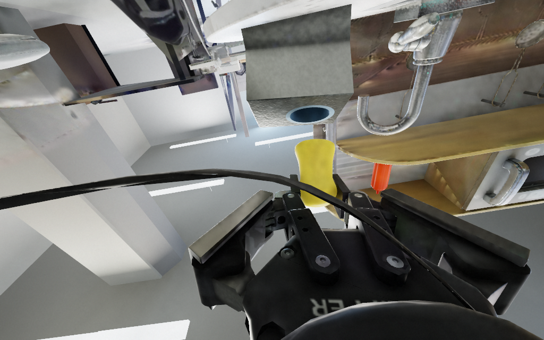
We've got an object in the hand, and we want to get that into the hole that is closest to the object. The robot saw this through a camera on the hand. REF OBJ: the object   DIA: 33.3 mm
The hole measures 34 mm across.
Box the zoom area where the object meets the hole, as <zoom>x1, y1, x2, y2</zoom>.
<zoom>230, 90, 390, 250</zoom>
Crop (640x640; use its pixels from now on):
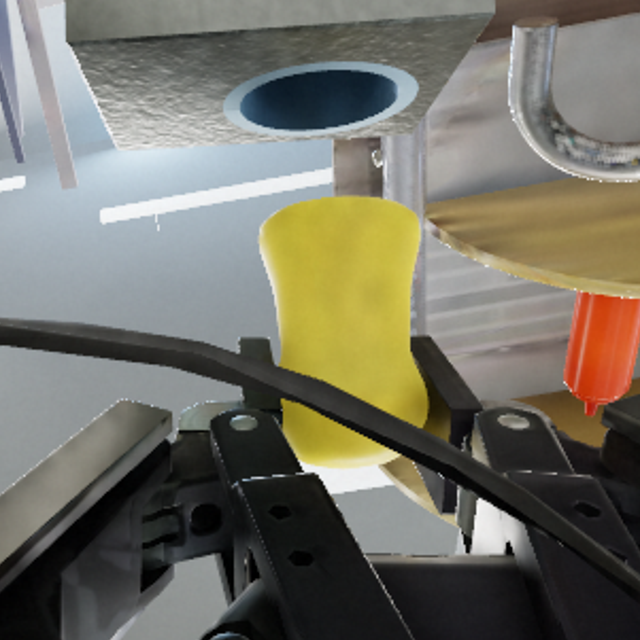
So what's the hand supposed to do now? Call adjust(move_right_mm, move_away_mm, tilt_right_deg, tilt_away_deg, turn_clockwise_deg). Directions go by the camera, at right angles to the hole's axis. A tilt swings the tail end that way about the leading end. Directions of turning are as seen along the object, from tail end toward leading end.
adjust(-2.7, -0.3, 0, 7, 0)
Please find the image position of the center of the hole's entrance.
[317, 103]
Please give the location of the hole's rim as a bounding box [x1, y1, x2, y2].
[239, 70, 399, 130]
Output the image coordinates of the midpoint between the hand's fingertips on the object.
[330, 369]
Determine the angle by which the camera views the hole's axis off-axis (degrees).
69
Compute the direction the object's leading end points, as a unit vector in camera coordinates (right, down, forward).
[0.00, -0.98, 0.21]
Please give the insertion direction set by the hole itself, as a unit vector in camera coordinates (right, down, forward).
[-0.03, -0.99, 0.10]
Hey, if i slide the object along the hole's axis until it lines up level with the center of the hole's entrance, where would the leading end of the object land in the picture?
[329, 102]
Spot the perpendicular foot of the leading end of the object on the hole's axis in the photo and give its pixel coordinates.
[323, 222]
